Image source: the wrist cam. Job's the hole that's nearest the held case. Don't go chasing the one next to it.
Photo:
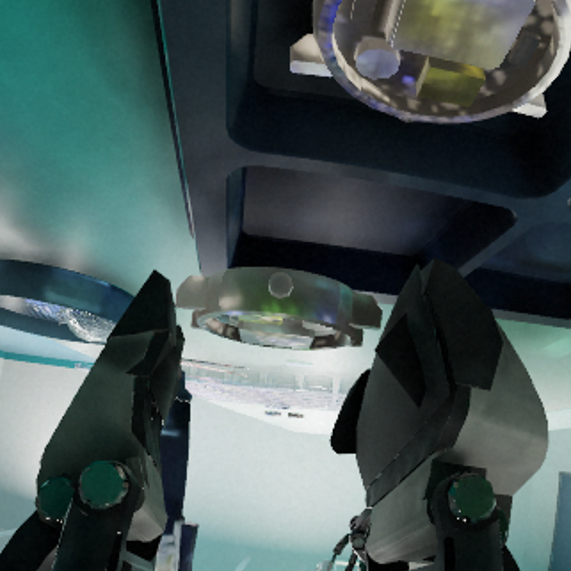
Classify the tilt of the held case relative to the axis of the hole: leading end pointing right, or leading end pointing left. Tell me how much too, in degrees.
1° right
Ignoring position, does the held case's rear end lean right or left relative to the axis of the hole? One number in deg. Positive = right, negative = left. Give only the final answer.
-1
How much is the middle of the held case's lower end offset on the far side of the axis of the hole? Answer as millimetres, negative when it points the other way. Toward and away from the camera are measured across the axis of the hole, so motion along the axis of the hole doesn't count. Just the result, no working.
-7
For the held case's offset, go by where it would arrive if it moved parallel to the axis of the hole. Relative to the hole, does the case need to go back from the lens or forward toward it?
Back from the lens, 7 mm.
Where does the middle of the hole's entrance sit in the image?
(351, 247)
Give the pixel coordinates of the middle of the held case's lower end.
(281, 291)
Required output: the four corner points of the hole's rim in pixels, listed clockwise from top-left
(228, 163), (526, 213), (419, 298), (228, 274)
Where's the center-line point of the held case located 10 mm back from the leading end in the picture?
(276, 334)
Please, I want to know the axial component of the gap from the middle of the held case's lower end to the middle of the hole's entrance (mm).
15
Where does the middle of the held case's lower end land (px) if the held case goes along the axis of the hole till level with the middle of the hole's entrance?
(286, 231)
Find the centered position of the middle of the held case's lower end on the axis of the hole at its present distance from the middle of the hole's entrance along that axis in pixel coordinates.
(349, 305)
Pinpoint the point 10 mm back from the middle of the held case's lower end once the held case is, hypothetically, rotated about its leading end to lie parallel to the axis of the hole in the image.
(276, 334)
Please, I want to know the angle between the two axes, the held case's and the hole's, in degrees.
1
